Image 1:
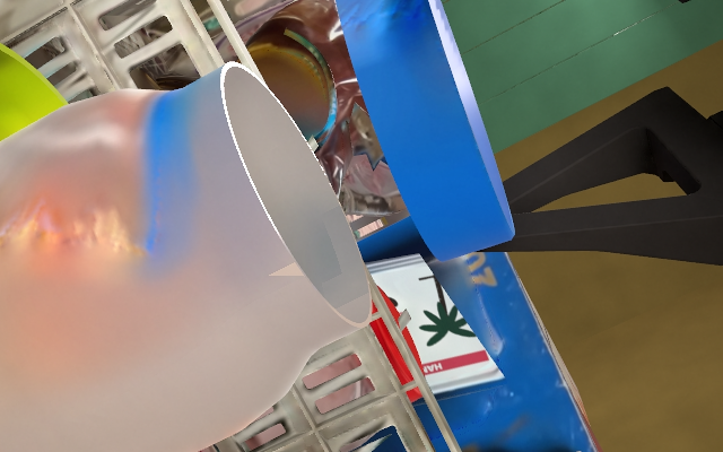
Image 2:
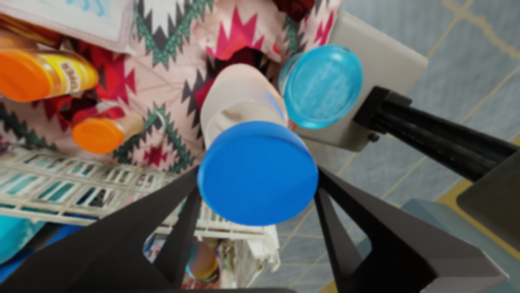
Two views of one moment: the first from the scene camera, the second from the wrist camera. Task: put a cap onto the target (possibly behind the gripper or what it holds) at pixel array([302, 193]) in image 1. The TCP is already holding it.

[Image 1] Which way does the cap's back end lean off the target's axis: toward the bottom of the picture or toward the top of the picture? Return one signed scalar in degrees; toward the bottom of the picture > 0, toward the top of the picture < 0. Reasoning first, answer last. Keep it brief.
Leading end at [393, 109]
10 mm back along its center line: [432, 94]
If it were straight, that would be at [430, 89]
The difference has a component of 5.6 px toward the bottom of the picture
At about 4.17 px/mm, that's 5.6 / 4.17 = 1.3 mm
Its back end leans asin(1.3 / 10) = 7° that way, so its leading end points toward the top of the picture
Answer: 7
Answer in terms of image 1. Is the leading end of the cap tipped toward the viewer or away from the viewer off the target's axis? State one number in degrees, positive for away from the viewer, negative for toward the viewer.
2
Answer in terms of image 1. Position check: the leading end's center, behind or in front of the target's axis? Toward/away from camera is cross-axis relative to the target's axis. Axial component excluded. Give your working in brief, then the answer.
Image 1: leading end at [393, 109], target at [302, 193]
Image 2: leading end at [257, 171], target at [248, 142]
Let g be the gap along the axis, d the offset away from image 1's camera, and s the offset downward in image 1
s ≈ -8.0 mm
In image 1 it looks 29.1 mm out along the axis: 0.97 g + 0.23 d = 29.1
In image 2 it looks 21.7 mm out along the axis: 0.52 g + 0.73 d - 0.44 s = 21.7
Solving: g = 29.0 mm, d = 4.3 mm
Answer: Behind
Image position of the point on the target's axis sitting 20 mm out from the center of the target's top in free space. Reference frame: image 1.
[374, 156]
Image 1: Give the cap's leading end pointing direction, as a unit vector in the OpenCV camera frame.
[-0.93, 0.31, 0.21]
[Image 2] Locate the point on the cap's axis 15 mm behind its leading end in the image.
[258, 184]
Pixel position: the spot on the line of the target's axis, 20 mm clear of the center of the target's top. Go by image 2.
[249, 156]
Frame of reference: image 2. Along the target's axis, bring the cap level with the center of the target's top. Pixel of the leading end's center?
[254, 149]
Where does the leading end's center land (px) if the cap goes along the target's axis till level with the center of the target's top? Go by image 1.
[291, 163]
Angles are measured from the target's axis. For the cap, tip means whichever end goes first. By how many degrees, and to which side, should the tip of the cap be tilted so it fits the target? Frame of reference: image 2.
6° to the left
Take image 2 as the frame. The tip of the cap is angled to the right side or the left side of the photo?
It is angled to the right side.
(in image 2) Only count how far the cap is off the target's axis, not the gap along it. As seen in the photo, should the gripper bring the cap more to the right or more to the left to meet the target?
It should bring it more to the left.
